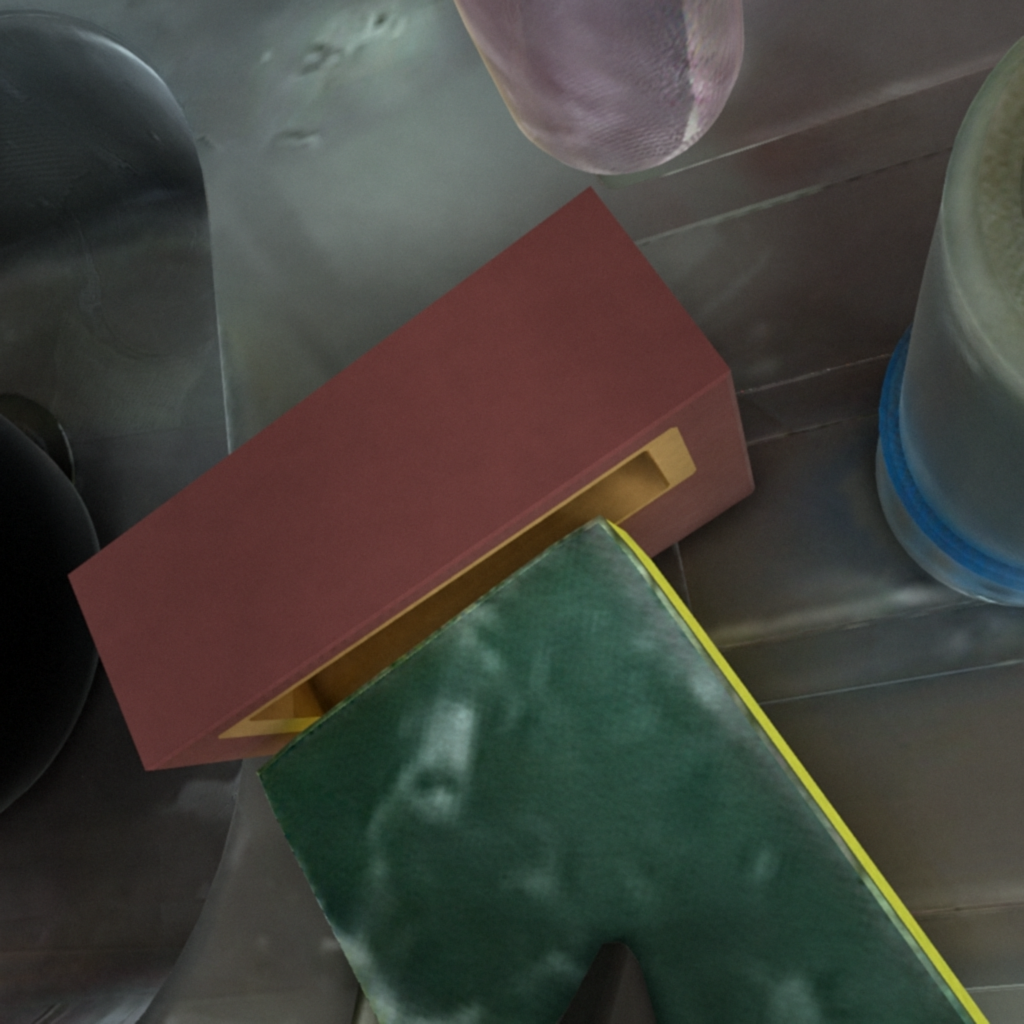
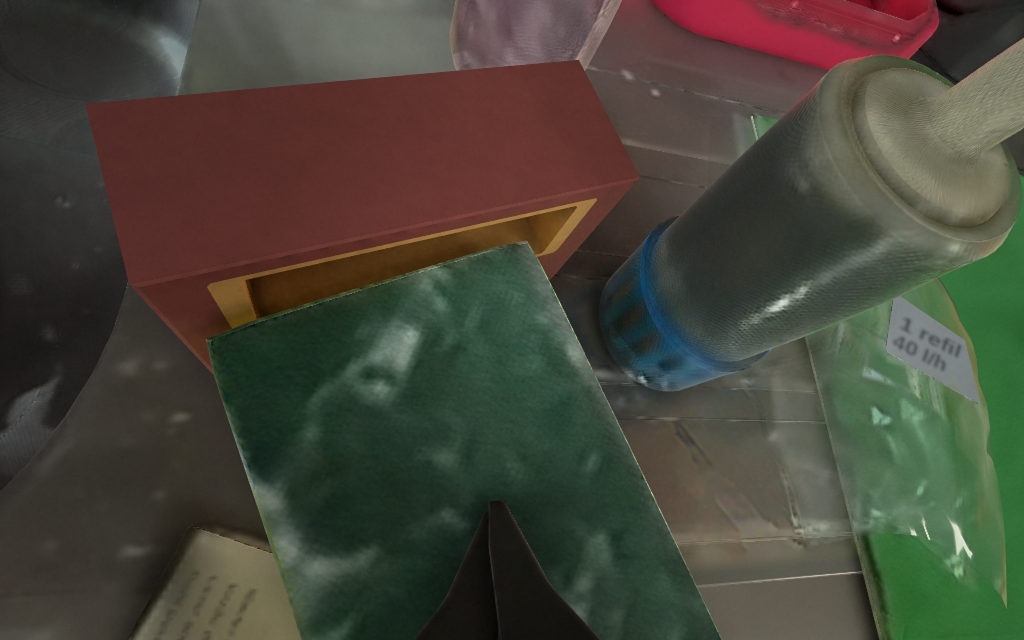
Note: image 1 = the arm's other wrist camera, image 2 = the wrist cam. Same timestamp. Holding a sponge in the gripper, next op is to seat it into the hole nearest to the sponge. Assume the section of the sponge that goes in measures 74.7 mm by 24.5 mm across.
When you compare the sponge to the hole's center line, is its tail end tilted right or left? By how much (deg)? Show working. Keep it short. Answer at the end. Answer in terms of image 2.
Leading end at (381, 296)
50 mm back along its center line: (462, 493)
If it were straight, that would be at (455, 497)
The difference has a component of 7.6 px right
At about 4.59 px/mm, that's 7.6 / 4.59 = 1.7 mm
Its tail end leans asin(1.7 / 50) = 2° that way, so its leading end points left
Answer: Right, 2 deg
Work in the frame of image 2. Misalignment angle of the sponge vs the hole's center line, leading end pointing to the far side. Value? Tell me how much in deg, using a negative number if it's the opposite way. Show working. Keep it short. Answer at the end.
If it were straight, the sponge would be seen about 70° from end-on
It's seen about 72° from end-on
Its tail end leans 72 - 70 = 2° to the far side, so its leading end points to the near side
Answer: -2
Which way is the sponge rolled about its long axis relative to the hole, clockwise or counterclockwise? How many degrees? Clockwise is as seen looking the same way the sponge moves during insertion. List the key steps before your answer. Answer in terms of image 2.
Across its leading end, its midline runs from (217, 348) to (512, 255)
Matched to the hole, that would run from (216, 347) to (511, 257)
So it's rolled about 2° counterclockwise
Answer: Counterclockwise, 2 deg
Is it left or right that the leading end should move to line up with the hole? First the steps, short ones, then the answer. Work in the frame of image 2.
Leading end at (381, 296), hole at (424, 264)
Gap along the axis ≈ 1.8 mm
Pushed straight in, it lands at (379, 290)
Its miss has a component of 51.0 px left
Scale that way ≈ 4.24 px/mm
Offset = 51.0 / 4.24 = 12.0 mm
Answer: Right
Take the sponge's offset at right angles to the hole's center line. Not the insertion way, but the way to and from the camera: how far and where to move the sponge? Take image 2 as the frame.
6.3 mm closer to the camera
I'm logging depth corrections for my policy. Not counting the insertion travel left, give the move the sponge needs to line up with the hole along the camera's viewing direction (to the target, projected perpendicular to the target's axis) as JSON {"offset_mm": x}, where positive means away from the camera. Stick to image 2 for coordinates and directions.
{"offset_mm": -6.3}
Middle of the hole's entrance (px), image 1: (467, 598)
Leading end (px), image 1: (443, 643)
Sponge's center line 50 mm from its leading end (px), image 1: (604, 906)
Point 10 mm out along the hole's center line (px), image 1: (497, 650)
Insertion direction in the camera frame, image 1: [-0.49, -0.81, 0.32]
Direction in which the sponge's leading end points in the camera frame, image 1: [-0.53, -0.79, 0.30]
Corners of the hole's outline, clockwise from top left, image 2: (238, 281), (579, 204), (542, 253), (259, 327)
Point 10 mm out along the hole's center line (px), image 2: (438, 301)
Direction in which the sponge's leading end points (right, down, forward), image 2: [-0.41, -0.90, 0.18]
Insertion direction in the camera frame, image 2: [-0.38, -0.90, 0.22]
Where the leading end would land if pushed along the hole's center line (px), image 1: (438, 634)
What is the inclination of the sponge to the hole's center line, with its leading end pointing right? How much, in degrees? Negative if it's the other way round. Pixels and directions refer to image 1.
-3
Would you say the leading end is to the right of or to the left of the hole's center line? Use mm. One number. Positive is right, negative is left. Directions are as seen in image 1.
-7.2
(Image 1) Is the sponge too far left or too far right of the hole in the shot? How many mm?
Left, 7.2 mm
